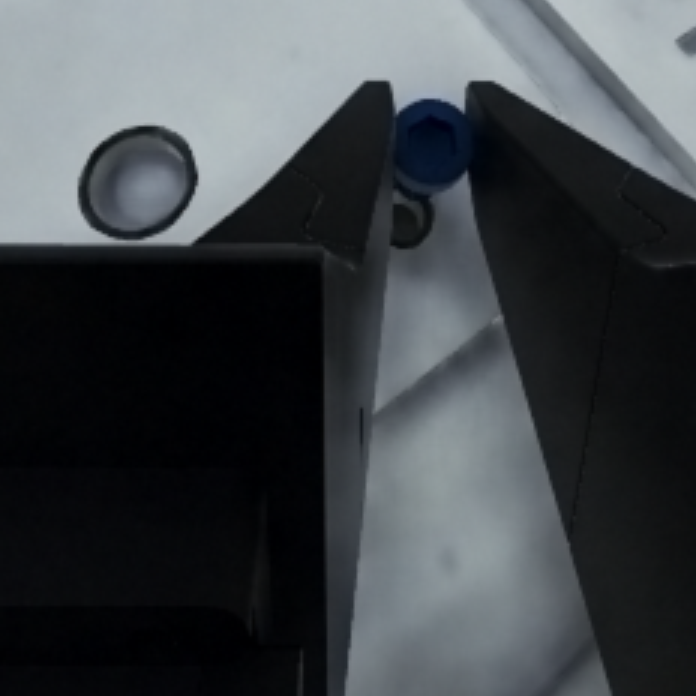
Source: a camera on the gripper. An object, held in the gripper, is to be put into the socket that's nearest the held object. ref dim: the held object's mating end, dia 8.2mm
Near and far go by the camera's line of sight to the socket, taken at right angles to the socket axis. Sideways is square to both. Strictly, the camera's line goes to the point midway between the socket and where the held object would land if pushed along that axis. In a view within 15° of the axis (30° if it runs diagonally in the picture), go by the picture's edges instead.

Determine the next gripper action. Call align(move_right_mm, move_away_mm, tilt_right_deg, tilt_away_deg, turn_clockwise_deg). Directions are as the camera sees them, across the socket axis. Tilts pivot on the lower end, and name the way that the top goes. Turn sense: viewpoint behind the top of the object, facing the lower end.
align(-0.5, -5.3, -1, 6, 0)
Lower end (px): [416, 178]
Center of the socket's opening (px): [400, 213]
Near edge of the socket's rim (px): [392, 236]
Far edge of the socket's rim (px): [408, 190]
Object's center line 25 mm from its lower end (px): [430, 144]
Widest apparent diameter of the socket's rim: 50 px
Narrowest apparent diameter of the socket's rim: 47 px
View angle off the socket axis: 16 degrees
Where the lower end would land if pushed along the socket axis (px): [412, 188]
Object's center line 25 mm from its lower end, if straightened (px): [435, 127]
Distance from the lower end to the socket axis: 5.3 mm
